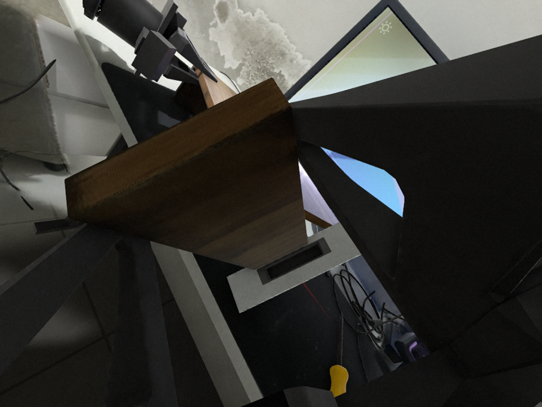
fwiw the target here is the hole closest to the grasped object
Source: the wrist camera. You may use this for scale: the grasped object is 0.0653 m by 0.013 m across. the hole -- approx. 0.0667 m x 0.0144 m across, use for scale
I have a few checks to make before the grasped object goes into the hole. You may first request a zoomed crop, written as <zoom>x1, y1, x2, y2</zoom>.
<zoom>180, 100, 400, 320</zoom>
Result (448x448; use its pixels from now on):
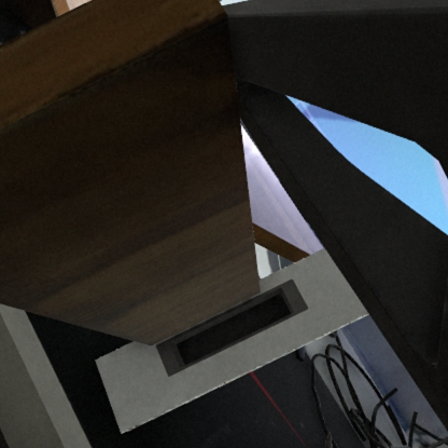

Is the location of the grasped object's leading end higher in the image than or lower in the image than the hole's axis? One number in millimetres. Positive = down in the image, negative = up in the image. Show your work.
Leading end at (200, 308), hole at (231, 327)
Gap along the axis ≈ 1.7 mm
Pushed straight in, it lands at (201, 308)
Its miss has a component of 19.1 px up in the image
Scale that way ≈ 1.91 px/mm
Offset = 19.1 / 1.91 = 10.0 mm
So: -10.0

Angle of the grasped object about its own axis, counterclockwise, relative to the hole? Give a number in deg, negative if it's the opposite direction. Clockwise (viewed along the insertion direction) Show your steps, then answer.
Across its leading end, its midline runs from (146, 334) to (255, 281)
Matched to the hole, that would run from (146, 334) to (255, 281)
So it's rolled about 0°
So: 0

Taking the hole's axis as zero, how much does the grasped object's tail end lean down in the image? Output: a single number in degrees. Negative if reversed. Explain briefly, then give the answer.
Leading end at (200, 308)
50 mm back along its center line: (185, 292)
If it were straight, that would be at (185, 293)
The difference has a component of 1.2 px up in the image
At about 2.28 px/mm, that's 1.2 / 2.28 = 0.5 mm
Its tail end leans asin(0.5 / 50) = 1° that way, so its leading end points down in the image
So: -1
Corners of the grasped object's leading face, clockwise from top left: (141, 323), (249, 271), (260, 292), (150, 346)
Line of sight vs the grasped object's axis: 11°
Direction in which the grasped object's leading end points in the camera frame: [0.17, 0.33, 0.93]
